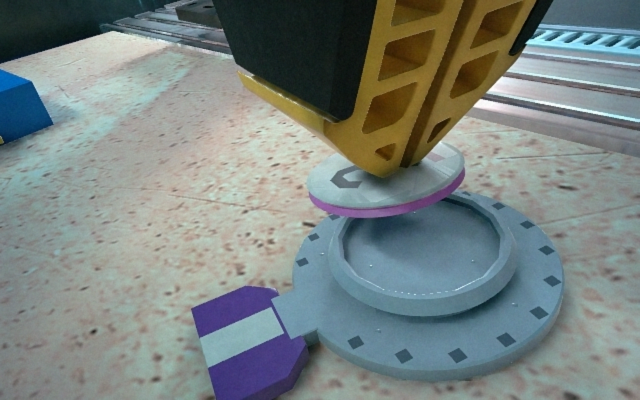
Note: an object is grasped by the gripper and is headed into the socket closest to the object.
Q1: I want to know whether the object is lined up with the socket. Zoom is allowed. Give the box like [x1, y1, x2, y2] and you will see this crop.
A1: [240, 0, 630, 390]
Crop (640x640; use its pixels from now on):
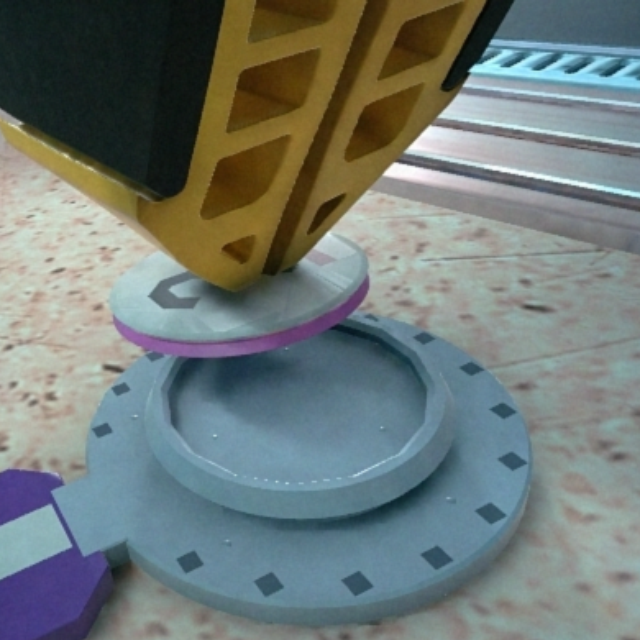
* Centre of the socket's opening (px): (292, 386)
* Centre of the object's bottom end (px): (237, 293)
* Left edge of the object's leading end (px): (114, 309)
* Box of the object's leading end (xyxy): [113, 242, 369, 359]
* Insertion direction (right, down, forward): [0.15, 0.82, 0.55]
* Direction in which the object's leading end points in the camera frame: [0.20, 0.87, 0.45]
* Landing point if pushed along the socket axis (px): (244, 375)
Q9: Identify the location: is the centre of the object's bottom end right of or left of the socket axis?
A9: Left
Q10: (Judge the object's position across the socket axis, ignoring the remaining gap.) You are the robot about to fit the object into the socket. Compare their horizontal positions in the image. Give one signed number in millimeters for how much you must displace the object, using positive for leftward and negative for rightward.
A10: -7.8 mm
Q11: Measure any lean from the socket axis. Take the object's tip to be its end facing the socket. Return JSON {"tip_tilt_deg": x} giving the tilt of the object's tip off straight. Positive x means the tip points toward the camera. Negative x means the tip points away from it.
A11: {"tip_tilt_deg": 6.1}
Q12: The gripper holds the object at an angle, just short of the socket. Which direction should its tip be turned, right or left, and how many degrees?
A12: Left, 3.5 degrees
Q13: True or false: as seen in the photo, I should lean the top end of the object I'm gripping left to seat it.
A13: False
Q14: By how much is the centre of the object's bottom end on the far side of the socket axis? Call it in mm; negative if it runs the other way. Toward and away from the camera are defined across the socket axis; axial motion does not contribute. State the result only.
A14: 3.7
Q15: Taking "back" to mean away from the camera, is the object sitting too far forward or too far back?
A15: too far back
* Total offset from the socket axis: 8.6 mm
